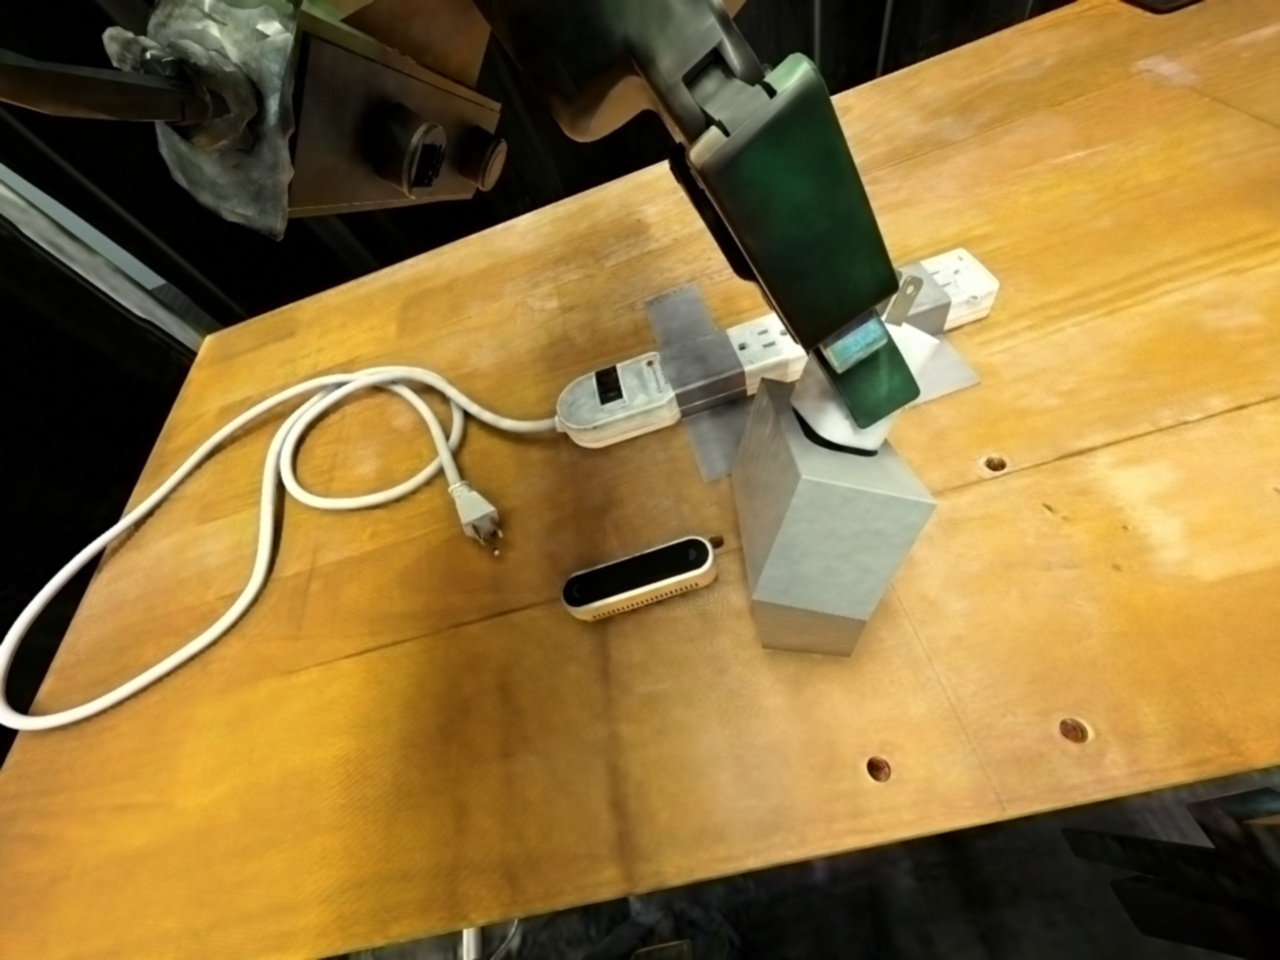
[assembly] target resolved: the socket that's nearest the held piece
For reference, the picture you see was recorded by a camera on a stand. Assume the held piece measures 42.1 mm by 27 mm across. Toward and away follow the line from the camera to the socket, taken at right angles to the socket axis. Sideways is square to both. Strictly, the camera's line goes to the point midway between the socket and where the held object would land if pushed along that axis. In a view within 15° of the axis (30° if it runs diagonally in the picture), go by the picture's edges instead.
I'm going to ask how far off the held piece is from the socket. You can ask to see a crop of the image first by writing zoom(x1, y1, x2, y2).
zoom(720, 220, 980, 480)
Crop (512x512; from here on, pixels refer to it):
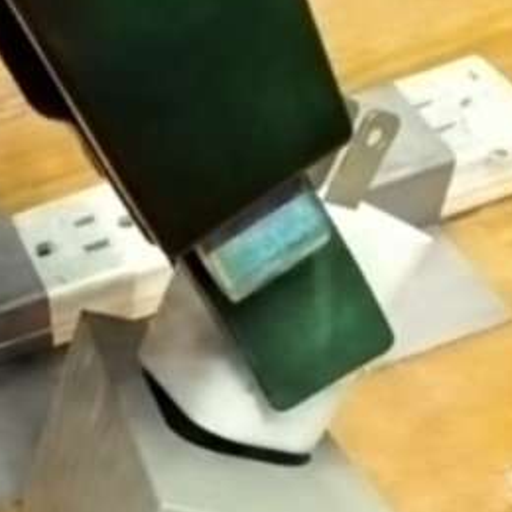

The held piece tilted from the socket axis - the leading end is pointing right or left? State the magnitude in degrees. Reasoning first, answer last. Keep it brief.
Leading end at (220, 398)
50 mm back along its center line: (344, 148)
If it were straight, that would be at (327, 144)
The difference has a component of 18.1 px right
At about 6.02 px/mm, that's 18.1 / 6.02 = 3.0 mm
Its tail end leans asin(3.0 / 50) = 3° that way, so its leading end points left
Answer: Left, 3 degrees

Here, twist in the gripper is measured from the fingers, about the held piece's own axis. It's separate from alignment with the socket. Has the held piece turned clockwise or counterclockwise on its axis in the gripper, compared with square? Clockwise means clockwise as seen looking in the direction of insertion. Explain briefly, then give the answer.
Across its leading end, its midline runs from (160, 386) to (277, 410)
Square in the fingers, that would run from (157, 381) to (282, 415)
So it's rolled about 11° counterclockwise
Answer: Counterclockwise

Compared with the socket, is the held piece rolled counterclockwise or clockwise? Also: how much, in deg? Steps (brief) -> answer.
Across its leading end, its midline runs from (160, 386) to (277, 410)
Matched to the socket, that would run from (157, 381) to (282, 415)
So it's rolled about 10° counterclockwise
Answer: Counterclockwise, 10 degrees

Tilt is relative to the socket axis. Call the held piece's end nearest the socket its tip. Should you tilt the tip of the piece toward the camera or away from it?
away

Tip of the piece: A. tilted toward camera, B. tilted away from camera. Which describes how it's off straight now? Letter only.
A

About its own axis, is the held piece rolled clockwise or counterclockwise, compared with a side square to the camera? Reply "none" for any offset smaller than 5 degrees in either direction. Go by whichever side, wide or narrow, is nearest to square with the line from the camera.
Counterclockwise

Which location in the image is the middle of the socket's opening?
(220, 409)

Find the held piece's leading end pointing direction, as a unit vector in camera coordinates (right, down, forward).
[-0.24, 0.83, 0.51]

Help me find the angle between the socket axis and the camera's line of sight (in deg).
70 degrees

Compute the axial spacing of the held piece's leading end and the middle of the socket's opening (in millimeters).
1.5 mm

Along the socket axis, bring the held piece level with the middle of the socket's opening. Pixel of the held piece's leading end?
(217, 405)

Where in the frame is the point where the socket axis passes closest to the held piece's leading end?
(223, 403)
